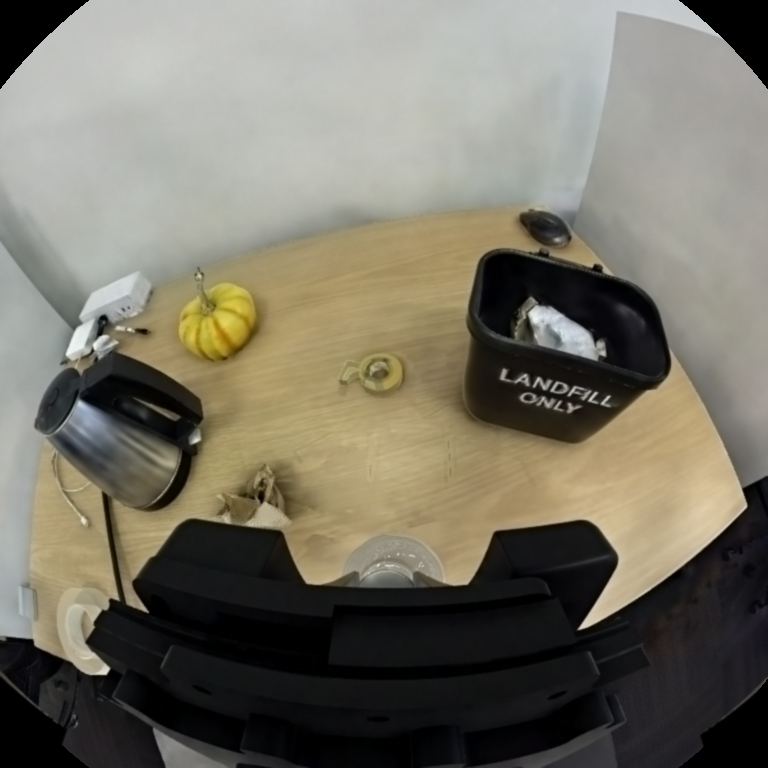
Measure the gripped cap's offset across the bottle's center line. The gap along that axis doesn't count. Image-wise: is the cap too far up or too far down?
Too far down

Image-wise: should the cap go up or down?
Up
